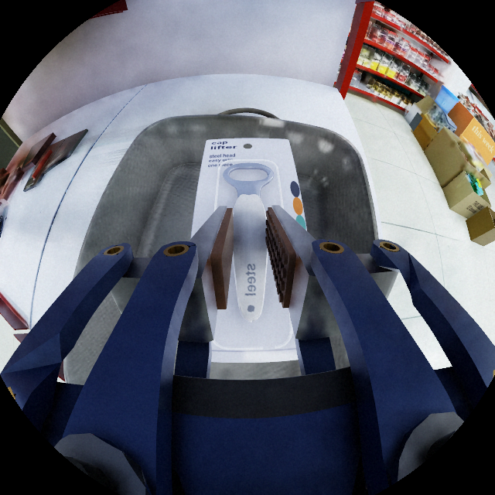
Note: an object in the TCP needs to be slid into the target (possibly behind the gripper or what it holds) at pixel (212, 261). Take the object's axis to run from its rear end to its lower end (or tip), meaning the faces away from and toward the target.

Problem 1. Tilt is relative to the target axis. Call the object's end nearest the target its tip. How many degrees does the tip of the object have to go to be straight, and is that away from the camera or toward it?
1.6°, away from the camera
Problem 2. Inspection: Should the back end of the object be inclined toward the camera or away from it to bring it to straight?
The back end should be inclined 1.6° toward the camera.
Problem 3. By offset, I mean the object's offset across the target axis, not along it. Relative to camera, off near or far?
Far
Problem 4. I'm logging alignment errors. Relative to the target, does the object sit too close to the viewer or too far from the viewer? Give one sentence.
It sits too far from the viewer.
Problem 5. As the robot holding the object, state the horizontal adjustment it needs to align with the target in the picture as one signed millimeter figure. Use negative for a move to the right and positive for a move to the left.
+27.5 mm
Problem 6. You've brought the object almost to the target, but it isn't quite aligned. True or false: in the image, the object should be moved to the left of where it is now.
True
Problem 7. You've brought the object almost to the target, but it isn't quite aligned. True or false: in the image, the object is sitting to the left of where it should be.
False
